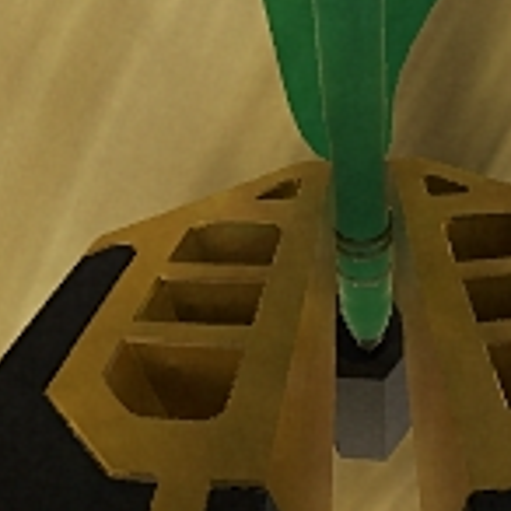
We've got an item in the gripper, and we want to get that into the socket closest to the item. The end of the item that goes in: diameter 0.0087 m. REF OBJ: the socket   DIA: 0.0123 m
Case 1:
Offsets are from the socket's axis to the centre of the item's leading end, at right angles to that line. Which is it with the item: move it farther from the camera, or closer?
Move it farther from the camera, 3 mm.
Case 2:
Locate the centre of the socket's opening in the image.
[359, 336]
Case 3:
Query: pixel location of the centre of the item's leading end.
[369, 347]
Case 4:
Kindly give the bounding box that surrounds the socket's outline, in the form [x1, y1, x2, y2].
[328, 310, 390, 362]
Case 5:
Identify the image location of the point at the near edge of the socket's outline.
[361, 363]
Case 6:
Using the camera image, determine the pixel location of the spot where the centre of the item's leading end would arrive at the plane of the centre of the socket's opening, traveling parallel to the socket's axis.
[369, 350]
